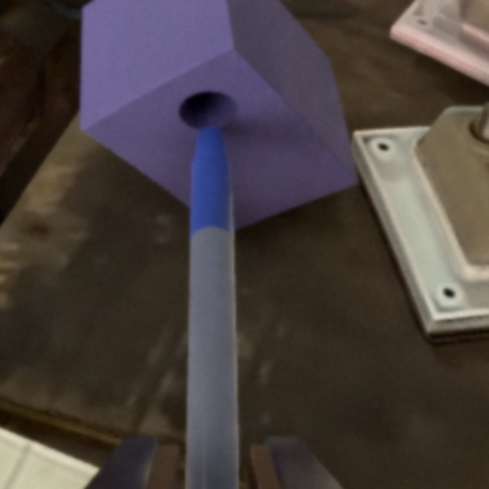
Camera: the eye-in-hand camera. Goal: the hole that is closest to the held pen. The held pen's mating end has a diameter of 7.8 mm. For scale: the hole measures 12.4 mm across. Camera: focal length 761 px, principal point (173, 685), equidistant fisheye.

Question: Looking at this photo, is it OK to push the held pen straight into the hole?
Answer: Not yet. Tilt the held pen's rear end 3° right and 12° farther from the camera, pivoting on its leading end. Shift the held pen 4.4 mm closer to the camera. Then slide it straight in.

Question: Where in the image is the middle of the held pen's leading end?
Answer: (210, 133)

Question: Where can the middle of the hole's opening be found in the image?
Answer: (208, 110)

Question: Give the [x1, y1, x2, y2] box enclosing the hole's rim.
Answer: [178, 91, 237, 129]

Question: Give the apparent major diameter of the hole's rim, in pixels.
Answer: 59 px

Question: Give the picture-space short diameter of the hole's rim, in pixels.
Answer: 38 px

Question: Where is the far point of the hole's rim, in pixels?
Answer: (210, 129)

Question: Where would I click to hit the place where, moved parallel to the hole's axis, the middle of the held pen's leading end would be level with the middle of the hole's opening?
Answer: (209, 124)
